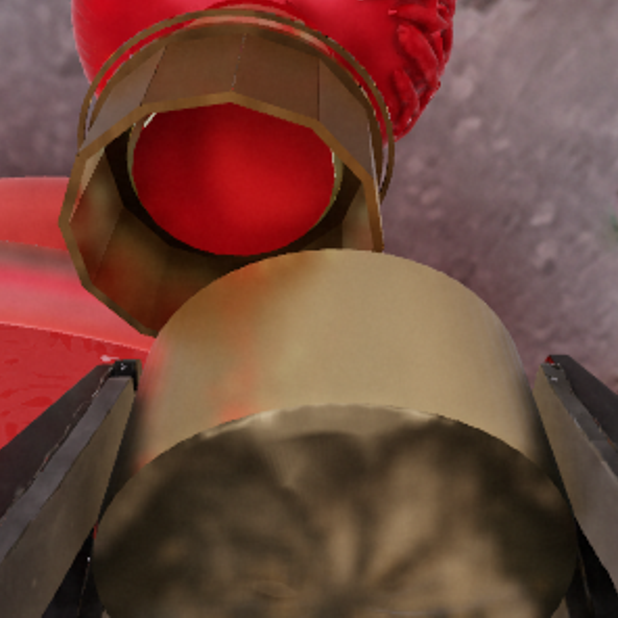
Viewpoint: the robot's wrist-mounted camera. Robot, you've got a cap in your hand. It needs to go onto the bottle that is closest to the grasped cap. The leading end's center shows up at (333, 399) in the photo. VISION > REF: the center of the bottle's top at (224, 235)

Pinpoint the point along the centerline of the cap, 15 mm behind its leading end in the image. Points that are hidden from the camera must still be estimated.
(335, 511)

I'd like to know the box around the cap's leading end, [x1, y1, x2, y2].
[142, 246, 521, 522]

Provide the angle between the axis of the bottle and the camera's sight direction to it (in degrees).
38

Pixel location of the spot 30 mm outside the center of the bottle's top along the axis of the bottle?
(186, 432)

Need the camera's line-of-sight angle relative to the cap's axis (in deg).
48

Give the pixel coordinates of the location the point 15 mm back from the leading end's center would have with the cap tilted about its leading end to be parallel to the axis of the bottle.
(334, 512)

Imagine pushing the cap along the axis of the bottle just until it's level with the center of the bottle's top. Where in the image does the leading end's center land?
(332, 328)

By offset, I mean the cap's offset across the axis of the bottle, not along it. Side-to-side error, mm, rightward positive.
15.5 mm

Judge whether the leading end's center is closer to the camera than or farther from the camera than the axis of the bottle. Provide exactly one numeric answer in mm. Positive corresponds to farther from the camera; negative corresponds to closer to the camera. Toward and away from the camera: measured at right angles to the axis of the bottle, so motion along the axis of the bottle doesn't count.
14.8

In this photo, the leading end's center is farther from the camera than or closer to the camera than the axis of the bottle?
Farther
